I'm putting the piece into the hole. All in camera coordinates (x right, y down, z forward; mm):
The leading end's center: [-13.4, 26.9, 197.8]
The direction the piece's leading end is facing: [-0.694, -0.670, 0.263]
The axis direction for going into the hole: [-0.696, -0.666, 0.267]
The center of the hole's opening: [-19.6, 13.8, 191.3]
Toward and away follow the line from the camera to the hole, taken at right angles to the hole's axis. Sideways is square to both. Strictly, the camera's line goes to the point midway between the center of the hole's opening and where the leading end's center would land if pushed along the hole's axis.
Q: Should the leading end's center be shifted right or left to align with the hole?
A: Right
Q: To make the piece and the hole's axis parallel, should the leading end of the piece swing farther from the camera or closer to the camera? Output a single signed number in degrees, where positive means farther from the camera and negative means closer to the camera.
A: 0
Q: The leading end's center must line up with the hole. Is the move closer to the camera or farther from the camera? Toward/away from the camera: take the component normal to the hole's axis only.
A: Closer
